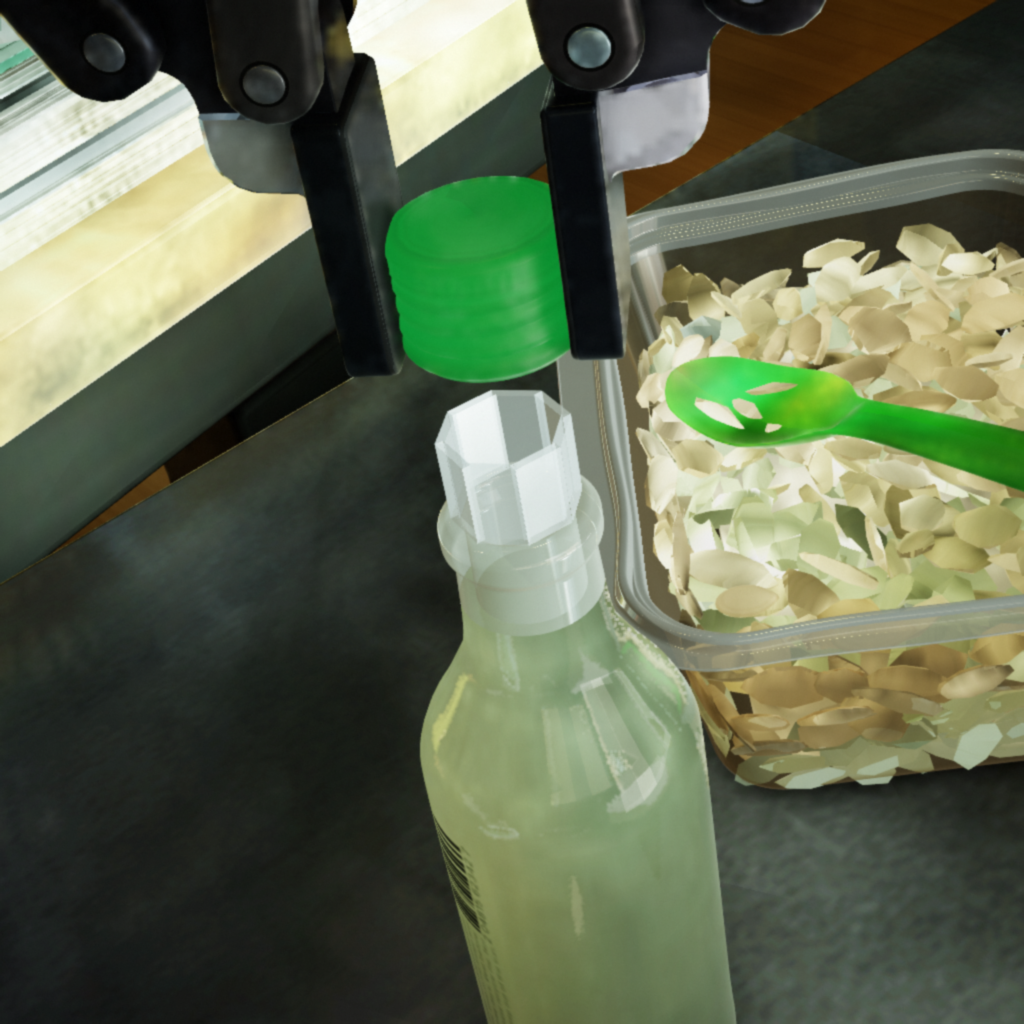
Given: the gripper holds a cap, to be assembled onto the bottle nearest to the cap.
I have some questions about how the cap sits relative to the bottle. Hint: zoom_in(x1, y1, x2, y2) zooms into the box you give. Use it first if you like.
zoom_in(230, 210, 740, 720)
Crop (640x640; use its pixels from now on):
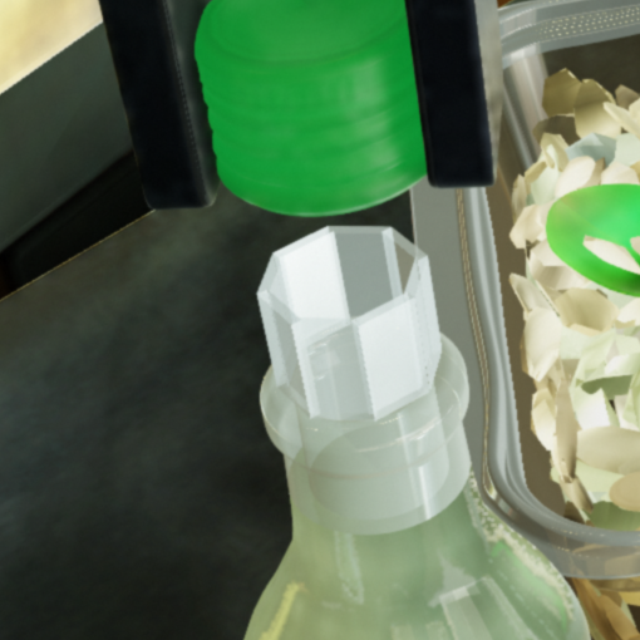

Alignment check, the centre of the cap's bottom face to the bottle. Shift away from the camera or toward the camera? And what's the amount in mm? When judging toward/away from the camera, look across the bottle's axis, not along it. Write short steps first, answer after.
Bottom at (336, 158), bottle at (342, 274)
Gap along the axis ≈ 22.8 mm
Pushed straight on, it lands at (366, 324)
Its miss has a component of 53.2 px toward the camera
Scale that way ≈ 5.29 px/mm
Offset = 53.2 / 5.29 = 10.1 mm
Answer: 10.1 mm away

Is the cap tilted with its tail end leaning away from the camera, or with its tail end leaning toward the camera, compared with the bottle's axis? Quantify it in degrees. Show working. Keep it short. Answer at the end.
If it were straight, the cap would be seen about 56° from end-on
It's seen about 59° from end-on
Its tail end leans 59 - 56 = 3° away from the camera, so its bottom points toward the camera
Answer: 3° away

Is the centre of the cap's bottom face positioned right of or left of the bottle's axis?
Right

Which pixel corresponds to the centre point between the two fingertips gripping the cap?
(329, 143)

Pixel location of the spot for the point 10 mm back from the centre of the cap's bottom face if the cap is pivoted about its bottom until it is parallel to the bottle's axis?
(321, 78)

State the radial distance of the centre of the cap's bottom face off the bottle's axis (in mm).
10.2
